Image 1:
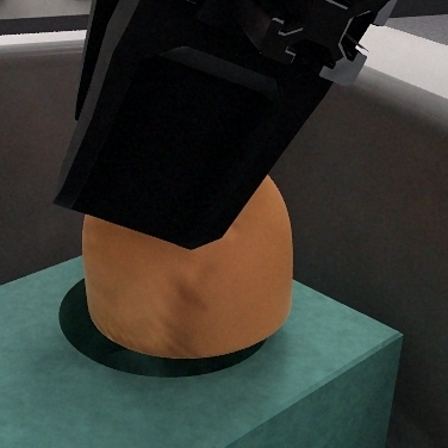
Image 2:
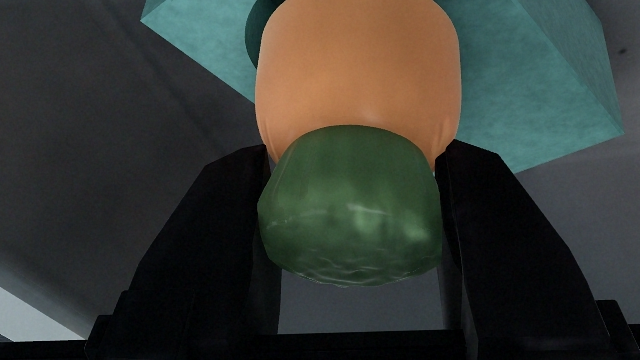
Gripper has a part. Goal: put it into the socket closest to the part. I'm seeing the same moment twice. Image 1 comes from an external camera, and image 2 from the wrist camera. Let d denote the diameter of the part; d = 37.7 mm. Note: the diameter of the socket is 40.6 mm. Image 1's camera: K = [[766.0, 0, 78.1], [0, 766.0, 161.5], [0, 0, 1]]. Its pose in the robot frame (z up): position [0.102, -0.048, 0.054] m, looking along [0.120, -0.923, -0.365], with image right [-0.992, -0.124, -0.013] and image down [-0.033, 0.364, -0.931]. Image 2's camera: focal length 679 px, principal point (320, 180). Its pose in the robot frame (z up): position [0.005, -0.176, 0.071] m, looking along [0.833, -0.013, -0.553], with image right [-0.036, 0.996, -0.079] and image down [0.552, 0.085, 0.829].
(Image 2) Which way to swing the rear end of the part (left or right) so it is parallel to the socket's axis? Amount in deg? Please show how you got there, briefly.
Leading end at (360, 49)
30 mm back along its center line: (353, 186)
If it were straight, that would be at (351, 179)
The difference has a component of 1.8 px right
At about 5.96 px/mm, that's 1.8 / 5.96 = 0.3 mm
Its rear end leans asin(0.3 / 30) = 1° that way, so its leading end points left
Answer: Left, 1°

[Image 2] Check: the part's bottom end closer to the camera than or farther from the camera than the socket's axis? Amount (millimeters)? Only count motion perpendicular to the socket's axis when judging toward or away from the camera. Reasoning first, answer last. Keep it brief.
Image 2: leading end at (360, 49), socket at (345, 46)
Image 1: leading end at (186, 299), socket at (162, 312)
Let g be the gap along the axis, d the offset away from image 2's camera, and s the offset to the right in image 2
s ≈ 2.9 mm
In image 2 it looks 0.3 mm out along the axis: 0.71 g + 0.7 d - 0.01 s = 0.3
In image 1 it looks 4.4 mm across the axis (right is positive): -1.0 d + 0.02 s = 4.4
Solving: g = 4.7 mm, d = -4.3 mm
Answer: Closer, 4.3 mm

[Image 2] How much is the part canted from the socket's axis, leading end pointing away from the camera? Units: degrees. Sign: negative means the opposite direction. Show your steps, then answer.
If it were straight, the part would be seen about 45° from end-on
It's seen about 49° from end-on
Its rear end leans 49 - 45 = 4° farther from the camera, so its leading end points closer to the camera
Answer: -4
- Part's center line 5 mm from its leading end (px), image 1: (185, 276)
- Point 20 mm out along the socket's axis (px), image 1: (165, 218)
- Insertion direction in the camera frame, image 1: [0.01, 0.93, 0.36]
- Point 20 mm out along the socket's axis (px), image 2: (339, 125)
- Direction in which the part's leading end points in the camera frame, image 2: [0.07, -0.87, 0.49]
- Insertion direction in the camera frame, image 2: [0.08, -0.83, 0.55]
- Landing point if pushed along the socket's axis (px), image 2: (361, 32)
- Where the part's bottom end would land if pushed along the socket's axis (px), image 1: (185, 321)
